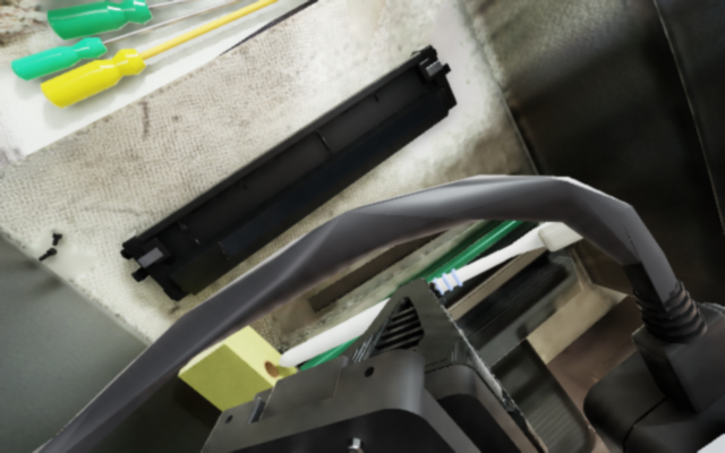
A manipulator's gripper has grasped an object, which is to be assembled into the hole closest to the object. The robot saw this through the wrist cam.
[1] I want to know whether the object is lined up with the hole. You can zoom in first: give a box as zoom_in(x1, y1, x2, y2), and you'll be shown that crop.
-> zoom_in(230, 280, 350, 400)
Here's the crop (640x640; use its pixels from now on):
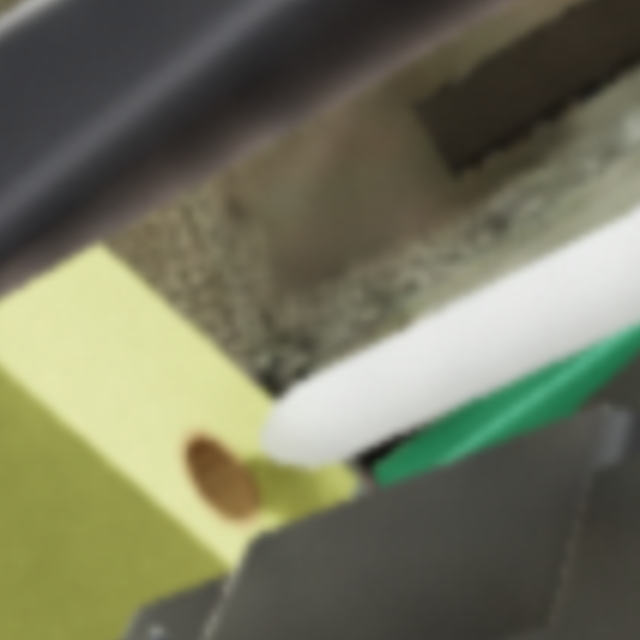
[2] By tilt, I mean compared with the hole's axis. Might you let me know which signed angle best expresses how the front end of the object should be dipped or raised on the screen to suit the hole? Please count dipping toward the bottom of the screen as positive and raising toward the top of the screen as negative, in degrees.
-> +4°
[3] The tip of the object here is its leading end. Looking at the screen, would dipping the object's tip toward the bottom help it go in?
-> Yes
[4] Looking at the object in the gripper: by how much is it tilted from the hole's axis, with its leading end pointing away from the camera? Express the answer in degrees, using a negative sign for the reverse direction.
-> 0
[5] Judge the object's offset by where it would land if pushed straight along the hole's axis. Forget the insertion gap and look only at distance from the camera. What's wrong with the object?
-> Too far from the camera.
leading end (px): (270, 446)
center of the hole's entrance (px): (220, 478)
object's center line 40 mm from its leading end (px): (546, 312)
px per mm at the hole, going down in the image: 9.2
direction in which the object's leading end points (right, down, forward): [-0.80, 0.49, 0.34]
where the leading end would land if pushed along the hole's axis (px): (229, 472)
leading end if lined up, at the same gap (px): (262, 452)
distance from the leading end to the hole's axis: 0.16 cm
